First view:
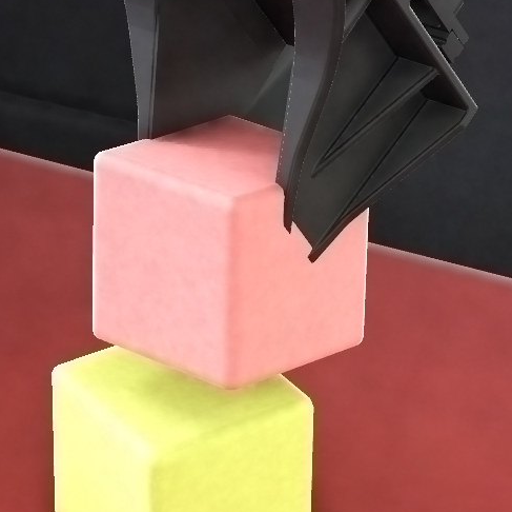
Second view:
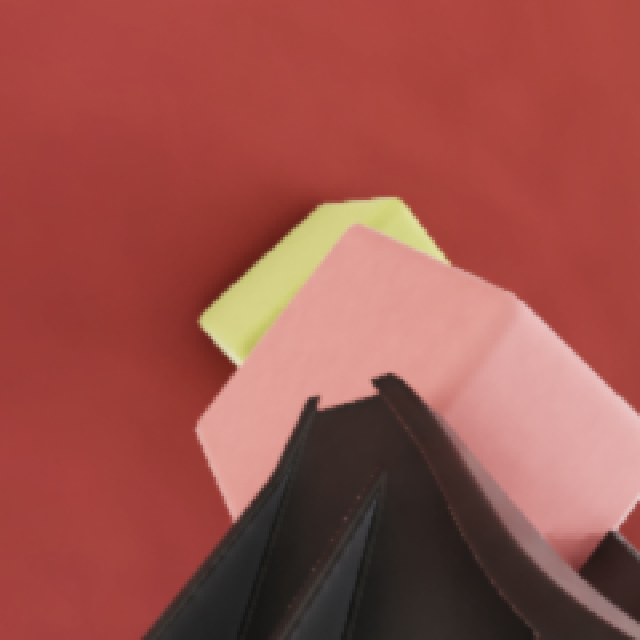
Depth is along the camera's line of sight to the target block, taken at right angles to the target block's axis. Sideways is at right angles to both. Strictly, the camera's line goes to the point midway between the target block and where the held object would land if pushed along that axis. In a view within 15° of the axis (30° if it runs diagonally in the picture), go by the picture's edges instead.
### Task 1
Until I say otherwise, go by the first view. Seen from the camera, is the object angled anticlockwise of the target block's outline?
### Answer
Yes
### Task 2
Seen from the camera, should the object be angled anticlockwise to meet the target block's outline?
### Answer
No
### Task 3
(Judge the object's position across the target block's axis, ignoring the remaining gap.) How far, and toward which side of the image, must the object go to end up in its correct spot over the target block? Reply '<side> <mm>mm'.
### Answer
left 14.3mm
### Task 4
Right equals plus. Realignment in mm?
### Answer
-14.3 mm
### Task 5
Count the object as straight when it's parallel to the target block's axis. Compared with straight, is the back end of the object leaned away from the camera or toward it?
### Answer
Away from the camera
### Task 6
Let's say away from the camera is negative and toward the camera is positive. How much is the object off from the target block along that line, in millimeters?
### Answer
-3.9 mm
